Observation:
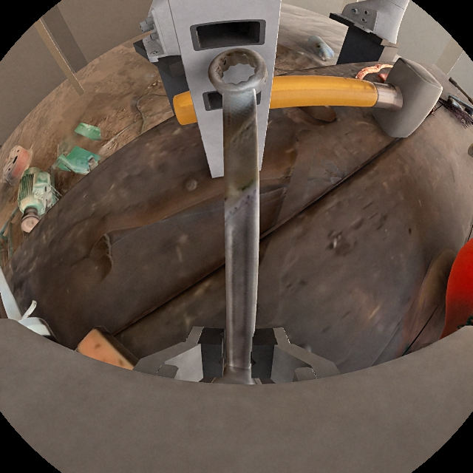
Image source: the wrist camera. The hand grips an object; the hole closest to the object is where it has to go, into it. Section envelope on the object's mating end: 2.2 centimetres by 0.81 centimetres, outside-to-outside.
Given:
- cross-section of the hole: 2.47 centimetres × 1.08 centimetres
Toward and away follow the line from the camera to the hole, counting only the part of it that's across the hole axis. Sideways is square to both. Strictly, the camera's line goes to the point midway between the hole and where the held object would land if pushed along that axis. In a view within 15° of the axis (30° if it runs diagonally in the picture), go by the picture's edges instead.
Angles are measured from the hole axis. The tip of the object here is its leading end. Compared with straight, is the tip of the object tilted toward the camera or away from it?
The tip is tilted 23° toward the camera.

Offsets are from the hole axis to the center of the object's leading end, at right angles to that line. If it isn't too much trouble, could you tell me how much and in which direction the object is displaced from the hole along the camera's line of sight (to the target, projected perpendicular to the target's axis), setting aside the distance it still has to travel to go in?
8 mm away from the camera

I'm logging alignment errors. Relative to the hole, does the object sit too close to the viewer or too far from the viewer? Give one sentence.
It sits too far from the viewer.

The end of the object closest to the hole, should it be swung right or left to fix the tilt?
It should be swung left.

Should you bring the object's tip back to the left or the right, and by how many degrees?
The left, 18°

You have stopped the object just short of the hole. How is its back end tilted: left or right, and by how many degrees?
Left, 18°

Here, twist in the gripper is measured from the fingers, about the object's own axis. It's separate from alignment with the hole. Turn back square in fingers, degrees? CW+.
+12°

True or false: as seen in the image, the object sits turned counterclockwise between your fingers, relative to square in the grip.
True

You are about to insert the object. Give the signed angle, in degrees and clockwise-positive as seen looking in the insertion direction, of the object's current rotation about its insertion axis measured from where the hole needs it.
-15°
